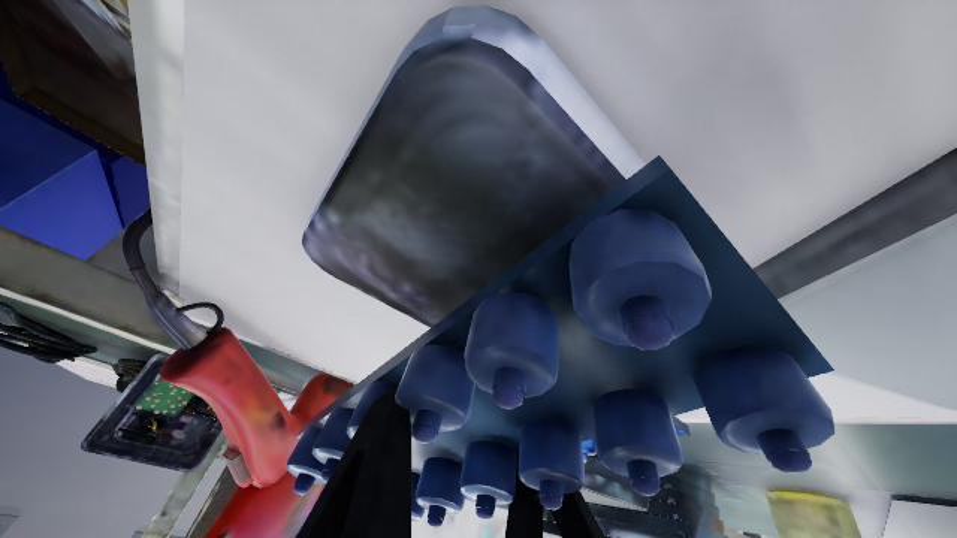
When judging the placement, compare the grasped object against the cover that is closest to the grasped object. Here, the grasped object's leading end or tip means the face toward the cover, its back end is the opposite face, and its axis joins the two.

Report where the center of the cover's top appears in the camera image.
[484, 278]
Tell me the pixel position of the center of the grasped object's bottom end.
[474, 398]
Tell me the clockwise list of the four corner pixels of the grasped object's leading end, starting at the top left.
[303, 424], [659, 154], [816, 347], [414, 477]
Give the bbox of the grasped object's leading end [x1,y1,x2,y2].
[303, 154, 816, 477]
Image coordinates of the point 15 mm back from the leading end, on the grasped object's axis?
[465, 444]
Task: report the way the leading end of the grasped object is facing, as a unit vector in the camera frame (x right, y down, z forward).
[0.16, -0.61, 0.78]
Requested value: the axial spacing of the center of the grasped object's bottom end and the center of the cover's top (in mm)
37
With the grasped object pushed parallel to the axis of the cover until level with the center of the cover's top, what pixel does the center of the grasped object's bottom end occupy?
[493, 306]
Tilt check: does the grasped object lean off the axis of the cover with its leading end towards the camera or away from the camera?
Away
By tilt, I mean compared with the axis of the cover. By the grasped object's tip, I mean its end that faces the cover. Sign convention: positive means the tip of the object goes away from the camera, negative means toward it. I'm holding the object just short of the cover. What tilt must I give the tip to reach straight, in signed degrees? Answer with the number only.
-15
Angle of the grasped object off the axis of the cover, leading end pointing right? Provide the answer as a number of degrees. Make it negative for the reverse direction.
-1
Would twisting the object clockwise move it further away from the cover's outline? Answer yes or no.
No
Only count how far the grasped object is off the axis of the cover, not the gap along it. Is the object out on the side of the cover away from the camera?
Yes
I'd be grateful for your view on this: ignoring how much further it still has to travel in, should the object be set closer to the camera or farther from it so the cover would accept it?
closer
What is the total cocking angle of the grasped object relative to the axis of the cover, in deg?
15
